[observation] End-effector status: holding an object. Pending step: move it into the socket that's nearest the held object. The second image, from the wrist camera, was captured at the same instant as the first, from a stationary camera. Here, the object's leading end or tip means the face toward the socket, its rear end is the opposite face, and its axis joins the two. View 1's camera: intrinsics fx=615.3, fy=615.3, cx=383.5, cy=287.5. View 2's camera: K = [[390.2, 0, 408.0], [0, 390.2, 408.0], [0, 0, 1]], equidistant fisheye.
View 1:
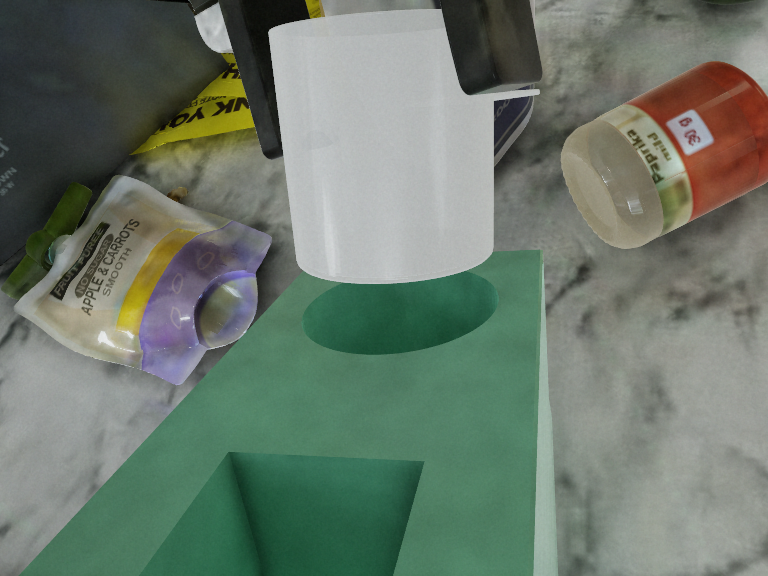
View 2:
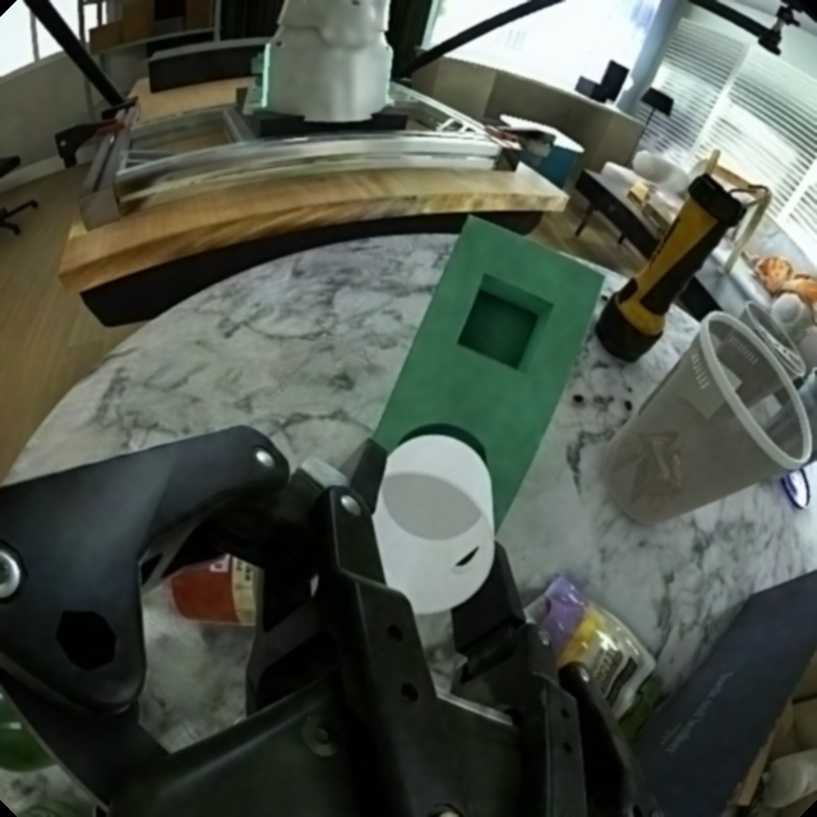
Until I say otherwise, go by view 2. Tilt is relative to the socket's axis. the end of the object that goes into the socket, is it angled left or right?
right
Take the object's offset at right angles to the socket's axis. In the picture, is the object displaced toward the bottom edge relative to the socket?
Yes
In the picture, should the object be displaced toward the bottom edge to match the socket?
No
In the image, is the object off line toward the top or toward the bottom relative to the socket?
Toward the bottom
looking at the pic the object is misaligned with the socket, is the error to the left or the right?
to the left
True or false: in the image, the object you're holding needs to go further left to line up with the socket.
False
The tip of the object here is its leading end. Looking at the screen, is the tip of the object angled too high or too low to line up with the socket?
Too high
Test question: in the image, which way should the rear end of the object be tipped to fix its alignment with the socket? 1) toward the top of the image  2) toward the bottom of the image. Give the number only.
1
